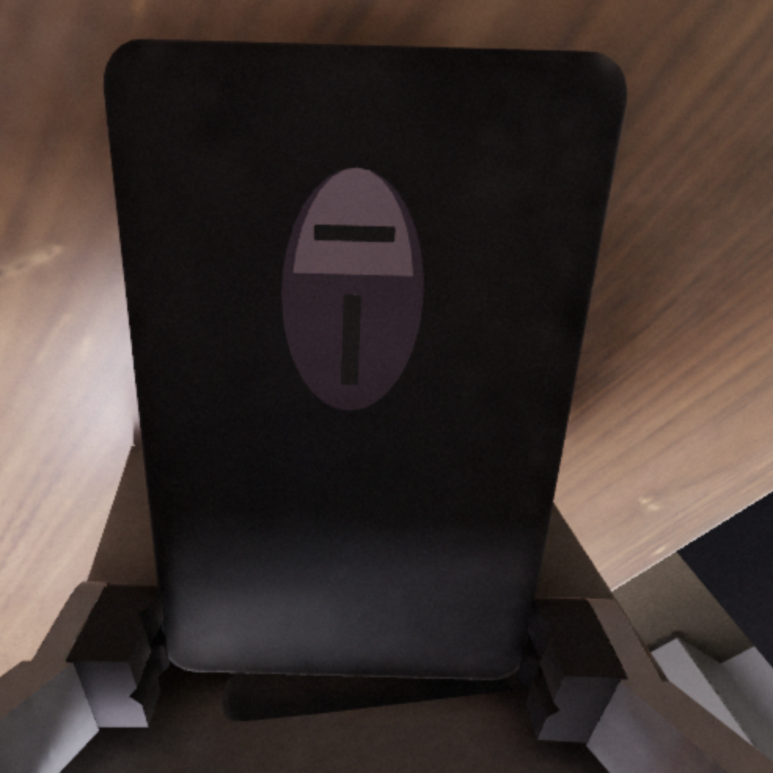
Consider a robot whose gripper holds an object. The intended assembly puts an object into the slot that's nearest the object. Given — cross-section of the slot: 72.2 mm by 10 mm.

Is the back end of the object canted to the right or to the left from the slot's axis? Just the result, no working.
left
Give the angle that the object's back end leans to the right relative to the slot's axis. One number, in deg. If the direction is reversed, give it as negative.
-2
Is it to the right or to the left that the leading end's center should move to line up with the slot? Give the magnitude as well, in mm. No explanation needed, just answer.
12 mm right
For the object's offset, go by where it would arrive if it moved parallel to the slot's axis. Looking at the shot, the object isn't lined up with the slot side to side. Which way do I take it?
Right
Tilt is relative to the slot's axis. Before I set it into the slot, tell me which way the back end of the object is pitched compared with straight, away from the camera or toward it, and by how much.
Away from the camera by 17°
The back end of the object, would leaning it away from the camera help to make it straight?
No
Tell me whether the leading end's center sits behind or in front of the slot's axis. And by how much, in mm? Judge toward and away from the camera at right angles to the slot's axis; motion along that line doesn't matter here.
4 mm in front
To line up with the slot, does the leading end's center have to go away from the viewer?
yes
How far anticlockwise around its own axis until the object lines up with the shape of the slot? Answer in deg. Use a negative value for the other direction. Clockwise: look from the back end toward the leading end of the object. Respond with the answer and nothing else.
8
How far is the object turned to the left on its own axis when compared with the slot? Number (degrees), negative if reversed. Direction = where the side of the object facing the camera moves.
8
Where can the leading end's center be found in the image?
[344, 671]
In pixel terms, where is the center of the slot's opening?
[405, 677]
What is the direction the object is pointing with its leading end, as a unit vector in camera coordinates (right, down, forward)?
[-0.02, 0.94, 0.34]
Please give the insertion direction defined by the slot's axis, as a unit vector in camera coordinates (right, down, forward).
[-0.01, 0.80, 0.60]
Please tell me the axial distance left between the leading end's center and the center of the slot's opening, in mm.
6
